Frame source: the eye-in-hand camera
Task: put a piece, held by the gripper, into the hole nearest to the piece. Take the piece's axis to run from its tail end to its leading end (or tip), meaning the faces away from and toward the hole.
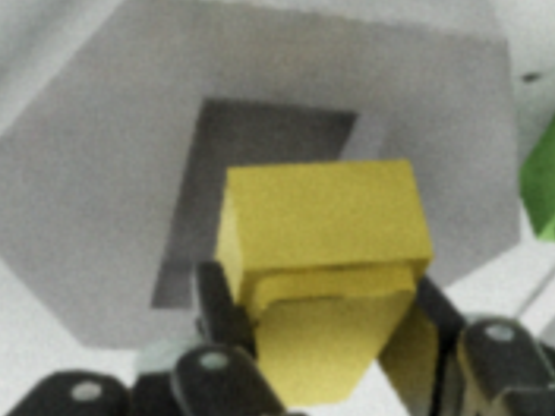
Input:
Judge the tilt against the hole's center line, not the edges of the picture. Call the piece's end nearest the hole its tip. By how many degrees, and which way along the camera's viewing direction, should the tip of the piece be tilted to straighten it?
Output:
8.8° away from the camera

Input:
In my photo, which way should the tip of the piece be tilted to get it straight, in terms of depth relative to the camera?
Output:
Away from the camera

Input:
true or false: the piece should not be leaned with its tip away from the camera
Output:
false

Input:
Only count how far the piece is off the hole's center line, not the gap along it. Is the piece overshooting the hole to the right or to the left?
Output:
right

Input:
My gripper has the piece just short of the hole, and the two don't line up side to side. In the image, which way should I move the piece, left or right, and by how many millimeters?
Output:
Left, 6 mm

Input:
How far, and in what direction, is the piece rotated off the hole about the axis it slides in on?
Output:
8.3 degrees counterclockwise
